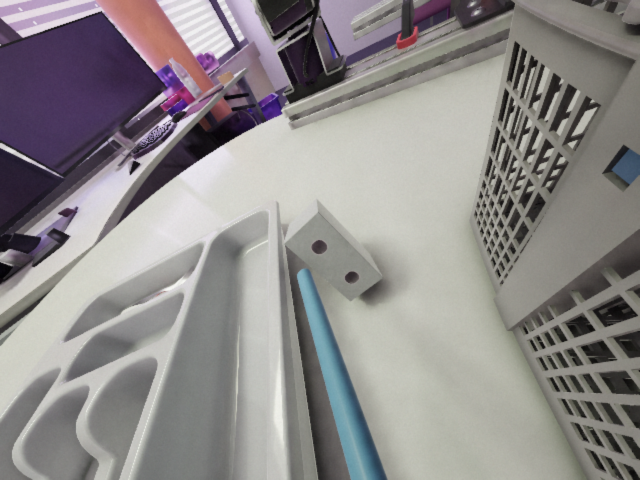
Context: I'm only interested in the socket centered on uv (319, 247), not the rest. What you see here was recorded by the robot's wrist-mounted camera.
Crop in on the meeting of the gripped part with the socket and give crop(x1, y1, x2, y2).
crop(230, 220, 350, 340)
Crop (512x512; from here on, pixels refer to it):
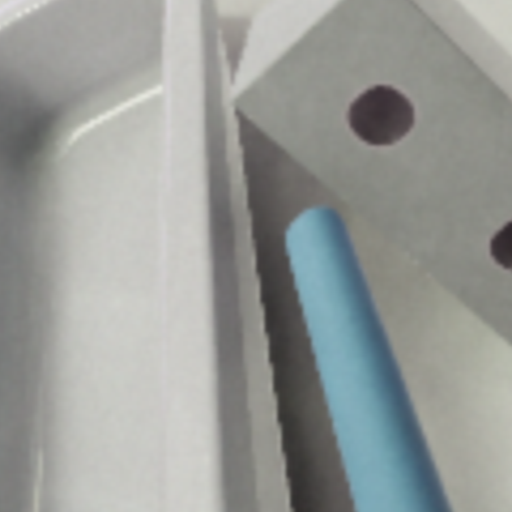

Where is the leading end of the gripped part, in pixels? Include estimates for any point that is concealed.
[315, 230]

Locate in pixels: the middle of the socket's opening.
[381, 116]

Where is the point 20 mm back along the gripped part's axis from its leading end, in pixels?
[348, 334]

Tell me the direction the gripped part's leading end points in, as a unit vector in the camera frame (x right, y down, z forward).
[-0.25, -0.39, 0.89]

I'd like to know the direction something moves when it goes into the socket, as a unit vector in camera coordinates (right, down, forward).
[-0.04, -0.41, 0.91]

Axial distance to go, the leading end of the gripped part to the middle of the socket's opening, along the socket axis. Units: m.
0.015 m

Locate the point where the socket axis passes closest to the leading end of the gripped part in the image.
[386, 170]

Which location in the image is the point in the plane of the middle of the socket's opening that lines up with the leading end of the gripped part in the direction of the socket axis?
[318, 171]

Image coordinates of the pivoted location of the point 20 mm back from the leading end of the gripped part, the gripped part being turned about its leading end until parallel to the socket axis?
[308, 339]

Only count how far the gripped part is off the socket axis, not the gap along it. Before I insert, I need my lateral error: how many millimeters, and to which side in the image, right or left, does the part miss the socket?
9 mm, left

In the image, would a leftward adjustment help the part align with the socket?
No

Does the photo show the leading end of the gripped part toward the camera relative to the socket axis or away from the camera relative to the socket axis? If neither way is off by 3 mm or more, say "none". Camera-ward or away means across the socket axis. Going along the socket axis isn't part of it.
away

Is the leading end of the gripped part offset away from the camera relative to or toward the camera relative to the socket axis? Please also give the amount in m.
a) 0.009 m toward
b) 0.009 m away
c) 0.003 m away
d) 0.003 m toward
b

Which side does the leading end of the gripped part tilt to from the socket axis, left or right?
left

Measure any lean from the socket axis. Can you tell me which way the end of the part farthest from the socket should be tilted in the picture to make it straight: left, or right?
Left

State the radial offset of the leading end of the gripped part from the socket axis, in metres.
0.012 m
